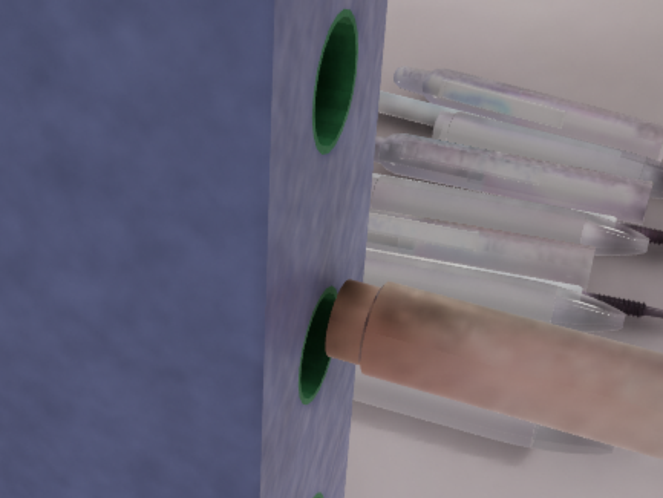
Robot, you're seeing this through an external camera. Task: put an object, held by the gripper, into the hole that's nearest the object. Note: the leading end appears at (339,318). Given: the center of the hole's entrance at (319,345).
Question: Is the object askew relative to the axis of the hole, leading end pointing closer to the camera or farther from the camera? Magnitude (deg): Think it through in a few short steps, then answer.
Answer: If it were straight, the object would be seen about 76° from end-on
It's seen about 76° from end-on
Its tail end leans 76 - 76 = 0°
Final answer: 0°

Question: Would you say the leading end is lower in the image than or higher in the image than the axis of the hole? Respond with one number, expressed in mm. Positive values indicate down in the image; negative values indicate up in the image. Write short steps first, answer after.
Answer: Leading end at (339,318), hole at (319,345)
Gap along the axis ≈ 1.8 mm
Pushed straight in, it lands at (325,314)
Its miss has a component of 31.4 px up in the image
Scale that way ≈ 8.71 px/mm
Offset = 31.4 / 8.71 = 3.6 mm
Final answer: -3.6

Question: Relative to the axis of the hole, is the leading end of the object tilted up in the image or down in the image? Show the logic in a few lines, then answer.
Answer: Leading end at (339,318)
30 mm back along its center line: (600,389)
If it were straight, that would be at (603,378)
The difference has a component of 11.7 px down in the image
At about 9.32 px/mm, that's 11.7 / 9.32 = 1.3 mm
Its tail end leans asin(1.3 / 30) = 2° that way, so its leading end points up in the image
Final answer: Up

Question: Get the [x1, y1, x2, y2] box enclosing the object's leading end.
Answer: [325, 279, 353, 356]

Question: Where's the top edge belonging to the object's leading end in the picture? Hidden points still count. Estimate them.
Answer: (350,279)

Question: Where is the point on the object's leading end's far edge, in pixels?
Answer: (348,320)

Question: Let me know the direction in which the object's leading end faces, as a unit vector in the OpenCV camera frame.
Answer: [-0.93, -0.28, 0.25]

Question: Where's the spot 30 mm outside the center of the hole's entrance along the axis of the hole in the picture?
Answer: (579,406)

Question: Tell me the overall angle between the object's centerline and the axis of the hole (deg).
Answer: 2
